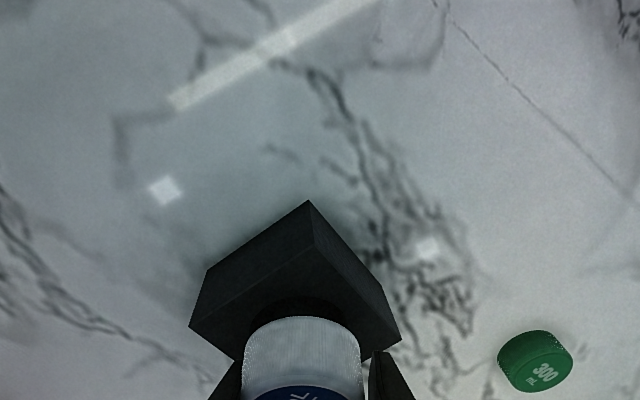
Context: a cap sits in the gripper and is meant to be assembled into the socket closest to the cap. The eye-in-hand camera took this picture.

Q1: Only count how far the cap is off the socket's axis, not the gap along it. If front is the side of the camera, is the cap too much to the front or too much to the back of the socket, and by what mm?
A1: Too much to the front, 8.6 mm.
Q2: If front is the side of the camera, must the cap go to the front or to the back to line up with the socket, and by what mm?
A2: To the back, 8.6 mm.
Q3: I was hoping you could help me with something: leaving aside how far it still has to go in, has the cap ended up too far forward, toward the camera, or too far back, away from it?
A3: forward
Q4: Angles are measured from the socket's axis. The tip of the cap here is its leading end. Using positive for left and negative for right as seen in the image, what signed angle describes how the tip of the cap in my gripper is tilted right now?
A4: -4°
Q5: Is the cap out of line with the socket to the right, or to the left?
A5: right
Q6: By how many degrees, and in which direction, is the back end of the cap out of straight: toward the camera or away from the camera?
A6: 5°, away from the camera
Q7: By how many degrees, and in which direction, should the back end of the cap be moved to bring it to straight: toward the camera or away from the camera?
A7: 5°, toward the camera
